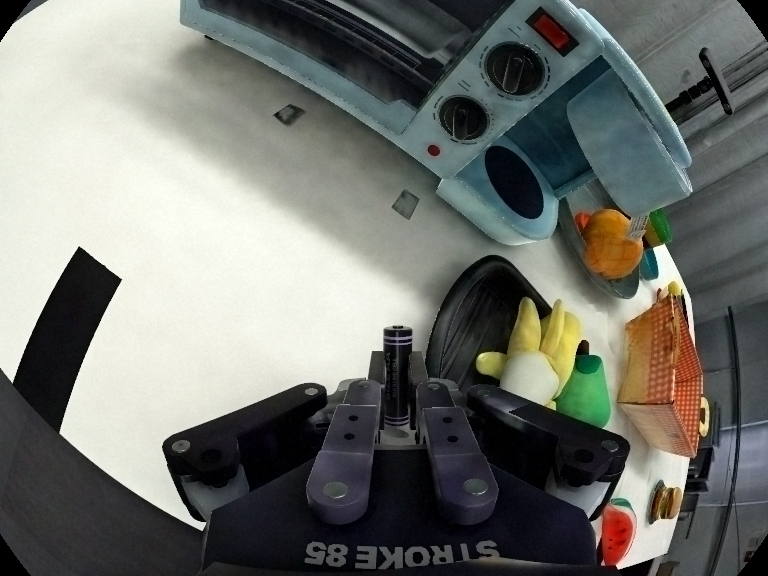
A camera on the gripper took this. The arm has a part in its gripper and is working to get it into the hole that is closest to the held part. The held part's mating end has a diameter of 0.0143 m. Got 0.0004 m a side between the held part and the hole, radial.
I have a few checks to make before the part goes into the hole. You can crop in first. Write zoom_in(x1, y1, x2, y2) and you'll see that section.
zoom_in(350, 300, 500, 450)
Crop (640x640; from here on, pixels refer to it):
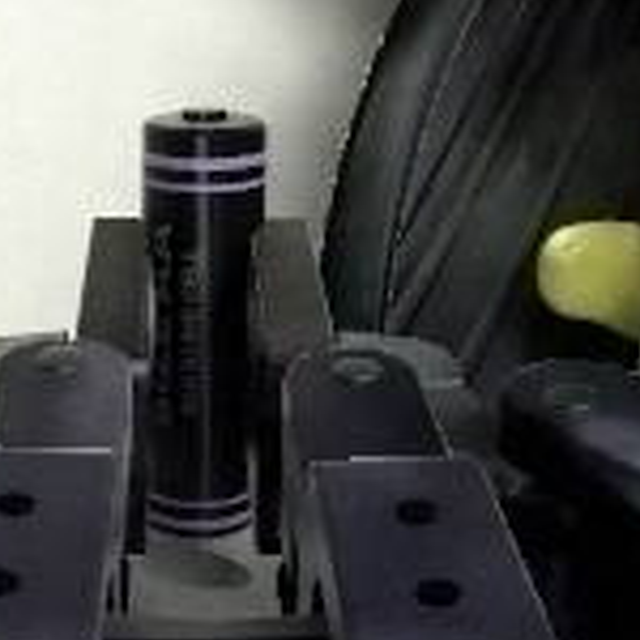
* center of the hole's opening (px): [188, 565]
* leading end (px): [198, 516]
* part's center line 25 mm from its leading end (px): [201, 324]
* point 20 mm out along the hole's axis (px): [225, 401]
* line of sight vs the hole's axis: 72 degrees
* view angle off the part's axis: 64 degrees
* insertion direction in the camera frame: [-0.21, 0.97, -0.13]
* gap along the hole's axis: 3.3 mm
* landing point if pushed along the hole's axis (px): [192, 541]
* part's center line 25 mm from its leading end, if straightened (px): [242, 320]

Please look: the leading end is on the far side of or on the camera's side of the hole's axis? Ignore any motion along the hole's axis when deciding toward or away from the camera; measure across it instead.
far side

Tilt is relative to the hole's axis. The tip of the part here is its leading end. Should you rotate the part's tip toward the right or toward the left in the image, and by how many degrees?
Toward the left, 11°

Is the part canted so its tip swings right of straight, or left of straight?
Right

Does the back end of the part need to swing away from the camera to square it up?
Yes

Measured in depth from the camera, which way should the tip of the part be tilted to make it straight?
Toward the camera
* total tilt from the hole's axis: 15 degrees
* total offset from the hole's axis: 9.9 mm
